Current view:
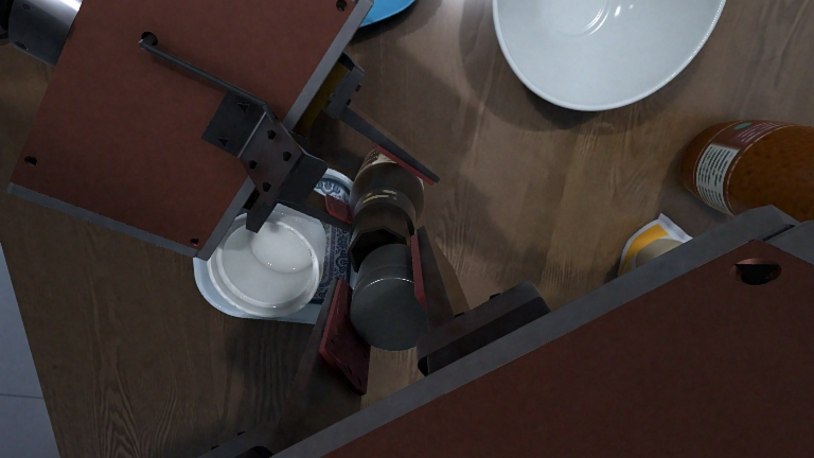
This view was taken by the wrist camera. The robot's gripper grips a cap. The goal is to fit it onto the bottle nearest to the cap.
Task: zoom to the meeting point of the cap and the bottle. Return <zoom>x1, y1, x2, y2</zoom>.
<zoom>310, 170, 490, 350</zoom>
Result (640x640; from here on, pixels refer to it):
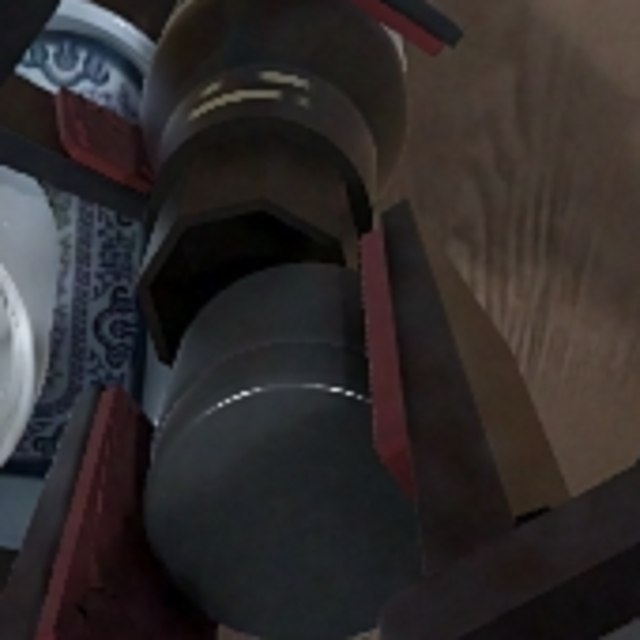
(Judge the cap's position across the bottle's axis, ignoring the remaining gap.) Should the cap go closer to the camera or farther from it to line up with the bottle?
Closer
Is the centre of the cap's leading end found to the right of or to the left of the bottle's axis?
Right
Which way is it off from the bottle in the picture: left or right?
Right
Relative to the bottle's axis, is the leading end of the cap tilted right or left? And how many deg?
1 deg right
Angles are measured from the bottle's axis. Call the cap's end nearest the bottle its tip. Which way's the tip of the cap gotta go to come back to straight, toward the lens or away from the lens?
Toward
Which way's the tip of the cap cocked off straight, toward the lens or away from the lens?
Away
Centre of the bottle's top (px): [248, 303]
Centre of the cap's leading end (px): [311, 391]
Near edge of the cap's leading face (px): [324, 263]
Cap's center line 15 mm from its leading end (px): [306, 457]
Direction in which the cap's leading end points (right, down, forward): [0.01, -0.33, 0.94]
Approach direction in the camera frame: [0.00, -0.36, 0.93]
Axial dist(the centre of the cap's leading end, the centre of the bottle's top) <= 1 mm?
No
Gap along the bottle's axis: 5.8 mm
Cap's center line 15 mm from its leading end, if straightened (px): [308, 462]
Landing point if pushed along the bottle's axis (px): [312, 367]
